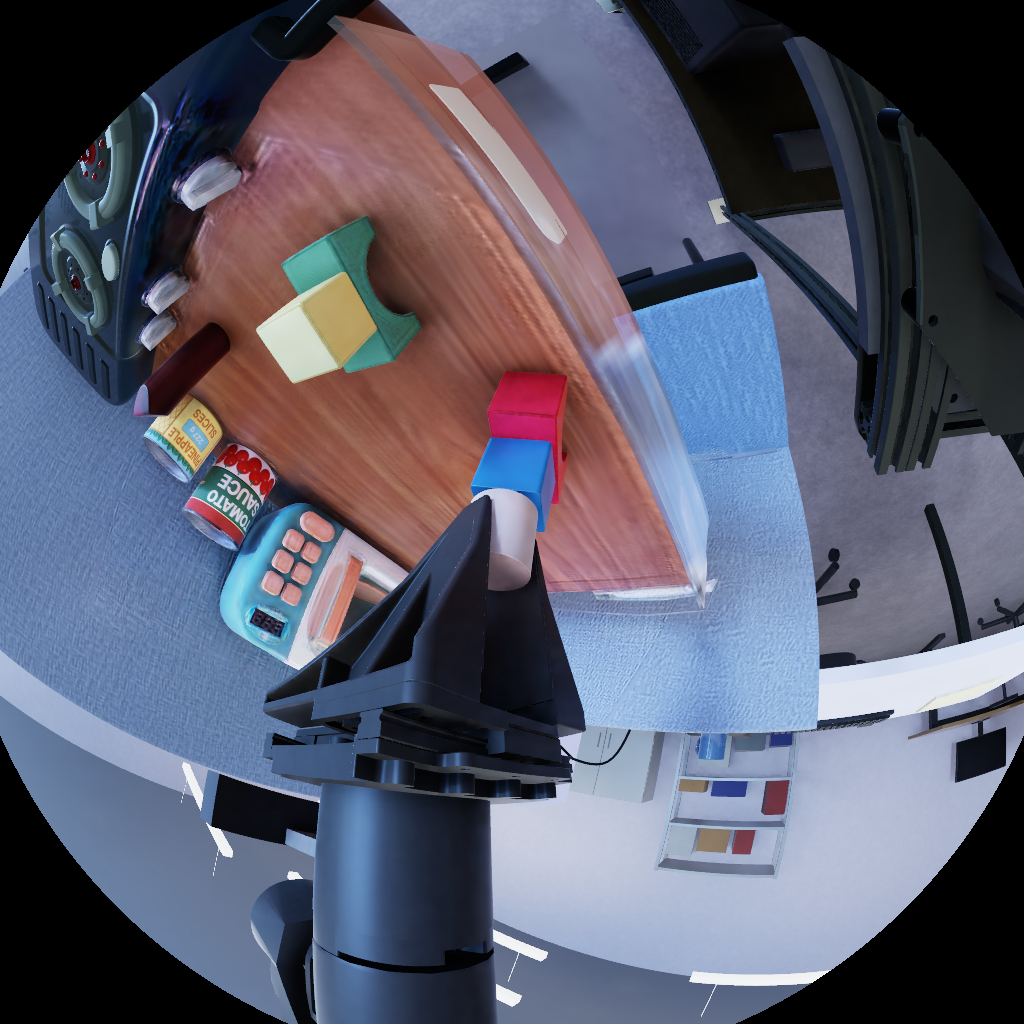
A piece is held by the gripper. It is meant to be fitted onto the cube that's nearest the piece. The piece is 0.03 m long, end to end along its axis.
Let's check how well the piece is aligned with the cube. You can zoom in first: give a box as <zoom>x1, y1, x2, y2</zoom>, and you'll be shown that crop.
<zoom>440, 430, 610, 600</zoom>
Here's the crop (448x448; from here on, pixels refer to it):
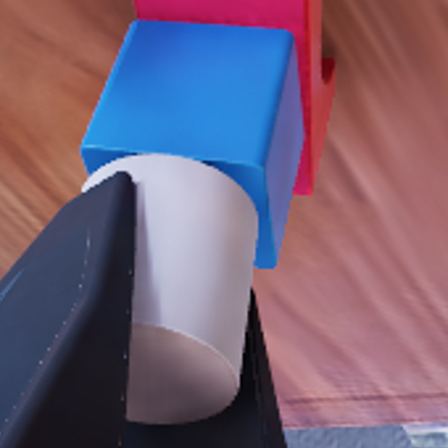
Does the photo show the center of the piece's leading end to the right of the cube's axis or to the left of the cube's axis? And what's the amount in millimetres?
left, 1.9 mm
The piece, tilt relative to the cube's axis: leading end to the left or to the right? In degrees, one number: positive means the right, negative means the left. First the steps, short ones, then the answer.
Leading end at (168, 214)
20 mm back along its center line: (148, 319)
If it were straight, that would be at (134, 323)
The difference has a component of 12.1 px to the right
At about 6.8 px/mm, that's 12.1 / 6.8 = 1.8 mm
Its rear end leans asin(1.8 / 20) = 5° that way, so its leading end points to the left
=> -5
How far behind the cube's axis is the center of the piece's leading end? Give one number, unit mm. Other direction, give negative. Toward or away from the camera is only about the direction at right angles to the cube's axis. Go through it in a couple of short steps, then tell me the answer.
Leading end at (168, 214), cube at (182, 211)
Gap along the axis ≈ 3.1 mm
Pushed straight on, it lands at (173, 198)
Its miss has a component of 9.9 px toward the viewer
Scale that way ≈ 3.42 px/mm
Offset = 9.9 / 3.42 = 2.9 mm
=> -2.9
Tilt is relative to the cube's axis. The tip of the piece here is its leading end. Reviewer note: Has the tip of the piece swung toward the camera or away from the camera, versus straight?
The tip has swung 6° away from the camera.
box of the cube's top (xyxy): [76, 146, 278, 271]
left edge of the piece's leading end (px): (80, 193)
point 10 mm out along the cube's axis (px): (166, 262)
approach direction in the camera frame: [0.24, -0.80, 0.54]
